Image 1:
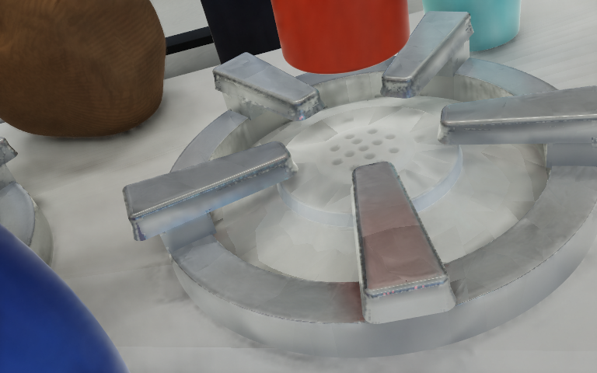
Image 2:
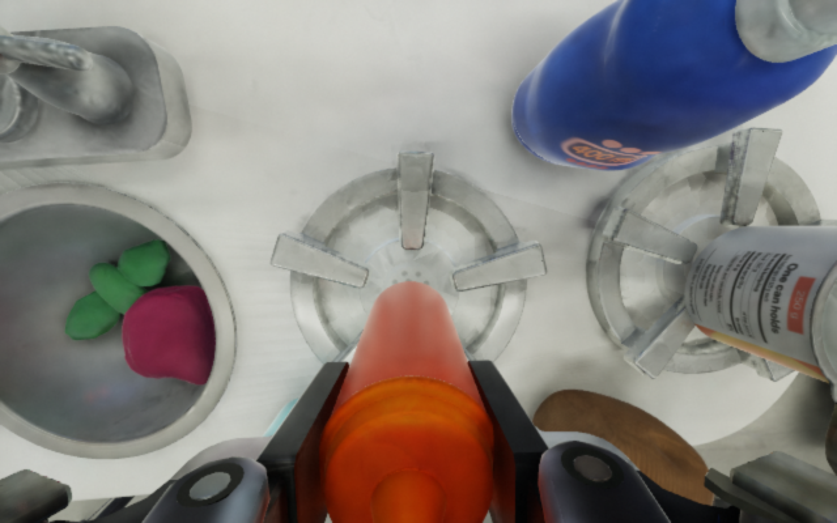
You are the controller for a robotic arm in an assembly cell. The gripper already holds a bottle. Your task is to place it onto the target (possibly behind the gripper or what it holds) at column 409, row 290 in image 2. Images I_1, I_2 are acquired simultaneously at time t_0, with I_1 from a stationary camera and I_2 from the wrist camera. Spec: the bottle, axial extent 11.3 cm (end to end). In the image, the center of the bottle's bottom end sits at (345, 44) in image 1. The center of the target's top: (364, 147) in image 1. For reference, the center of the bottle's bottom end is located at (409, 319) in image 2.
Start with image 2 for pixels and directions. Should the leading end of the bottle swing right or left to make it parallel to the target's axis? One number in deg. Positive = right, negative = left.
-1
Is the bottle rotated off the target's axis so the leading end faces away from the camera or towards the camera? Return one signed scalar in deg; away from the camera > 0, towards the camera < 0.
2
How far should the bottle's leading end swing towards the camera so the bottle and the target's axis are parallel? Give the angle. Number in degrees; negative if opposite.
2
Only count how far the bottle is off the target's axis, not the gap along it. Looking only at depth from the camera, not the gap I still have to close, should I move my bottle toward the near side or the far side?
Toward the near side.
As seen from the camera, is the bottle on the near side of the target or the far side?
far
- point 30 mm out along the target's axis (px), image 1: (348, 56)
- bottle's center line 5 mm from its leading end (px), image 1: (343, 27)
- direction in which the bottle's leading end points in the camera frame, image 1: [0.19, 0.77, 0.61]
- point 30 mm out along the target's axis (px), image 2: (410, 307)
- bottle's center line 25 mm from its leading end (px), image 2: (409, 340)
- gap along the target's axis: 31.4 mm
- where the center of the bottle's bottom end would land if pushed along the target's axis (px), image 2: (409, 299)
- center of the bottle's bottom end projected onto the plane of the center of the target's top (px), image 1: (361, 138)
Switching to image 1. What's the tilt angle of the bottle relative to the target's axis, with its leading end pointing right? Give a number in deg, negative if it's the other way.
-1
